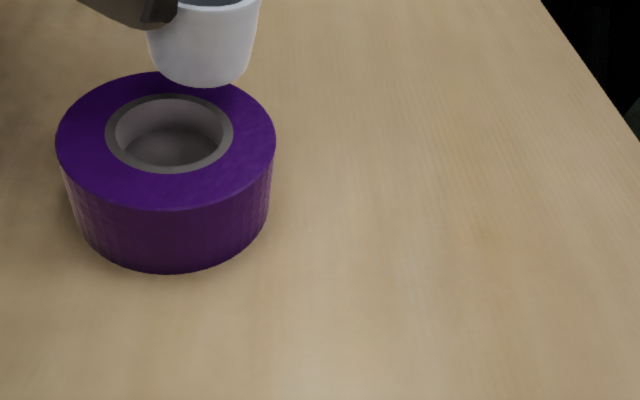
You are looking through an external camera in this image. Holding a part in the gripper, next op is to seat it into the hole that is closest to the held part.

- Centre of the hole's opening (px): [170, 130]
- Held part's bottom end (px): [200, 62]
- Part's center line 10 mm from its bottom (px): [200, 28]
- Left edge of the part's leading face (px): [151, 60]
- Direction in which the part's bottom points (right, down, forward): [-0.17, 0.67, 0.73]
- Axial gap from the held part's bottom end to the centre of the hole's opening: 15.5 mm
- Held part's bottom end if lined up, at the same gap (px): [167, 82]
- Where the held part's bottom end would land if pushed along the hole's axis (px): [201, 108]
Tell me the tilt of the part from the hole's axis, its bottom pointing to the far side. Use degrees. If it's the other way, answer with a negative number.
0.7
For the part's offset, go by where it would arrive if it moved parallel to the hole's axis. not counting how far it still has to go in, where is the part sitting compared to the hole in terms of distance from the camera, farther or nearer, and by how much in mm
farther, 9.6 mm
